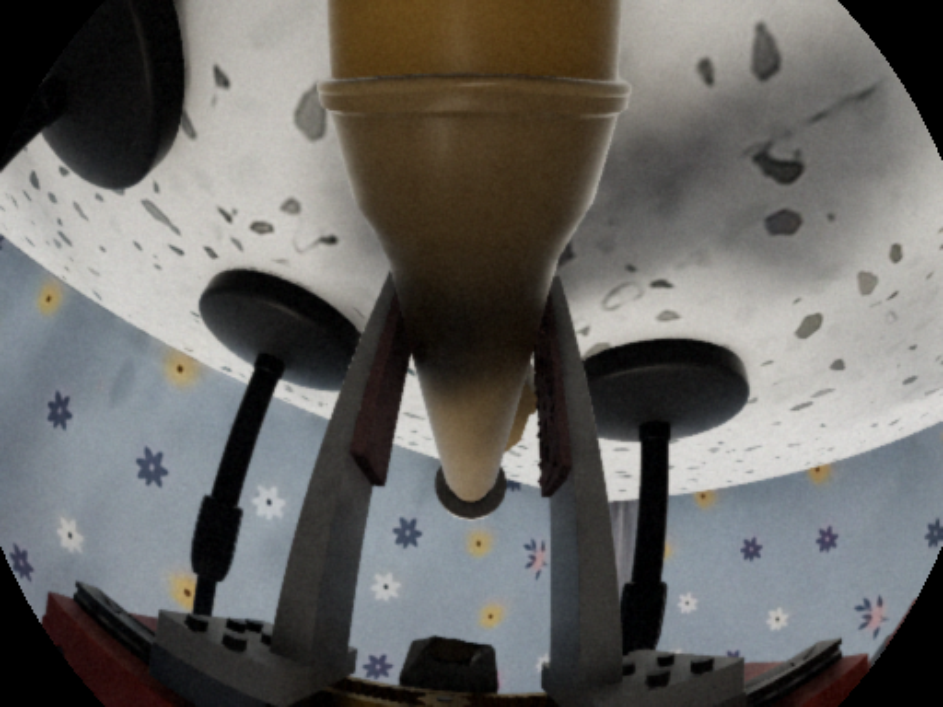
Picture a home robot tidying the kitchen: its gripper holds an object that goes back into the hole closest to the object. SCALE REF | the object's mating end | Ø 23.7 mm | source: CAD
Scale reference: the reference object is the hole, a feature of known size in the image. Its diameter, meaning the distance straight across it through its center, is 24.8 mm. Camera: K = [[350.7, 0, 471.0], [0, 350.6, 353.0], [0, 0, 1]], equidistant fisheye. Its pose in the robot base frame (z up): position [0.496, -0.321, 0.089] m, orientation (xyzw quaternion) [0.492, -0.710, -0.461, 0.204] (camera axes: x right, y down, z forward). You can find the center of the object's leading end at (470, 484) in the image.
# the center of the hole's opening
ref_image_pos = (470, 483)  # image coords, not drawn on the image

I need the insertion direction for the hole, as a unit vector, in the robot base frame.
[-0.89, 0.45, 0.00]
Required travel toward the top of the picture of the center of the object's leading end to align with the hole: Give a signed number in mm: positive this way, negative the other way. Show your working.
Leading end at (470, 484), hole at (470, 483)
Gap along the axis ≈ 1.7 mm
Pushed straight in, it lands at (470, 484)
Its miss has a component of 1.1 px toward the bottom of the picture
Scale that way ≈ 1.58 px/mm
Offset = 1.1 / 1.58 = 0.7 mm
So: +0.7
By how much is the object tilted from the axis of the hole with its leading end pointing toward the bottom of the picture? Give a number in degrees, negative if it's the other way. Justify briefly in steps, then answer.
Leading end at (470, 484)
50 mm back along its center line: (471, 453)
If it were straight, that would be at (471, 469)
The difference has a component of 15.7 px toward the top of the picture
At about 2.02 px/mm, that's 15.7 / 2.02 = 7.8 mm
Its back end leans asin(7.8 / 50) = 9° that way, so its leading end points toward the bottom of the picture
So: +9
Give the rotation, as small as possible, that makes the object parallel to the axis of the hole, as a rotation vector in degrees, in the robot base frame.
[-4, -8, -1]
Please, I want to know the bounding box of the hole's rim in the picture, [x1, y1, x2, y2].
[450, 464, 491, 503]
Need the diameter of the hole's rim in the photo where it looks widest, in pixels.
40 px
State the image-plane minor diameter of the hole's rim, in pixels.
39 px
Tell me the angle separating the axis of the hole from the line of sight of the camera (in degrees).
9°
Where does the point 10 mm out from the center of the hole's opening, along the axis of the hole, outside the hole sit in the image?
(471, 481)
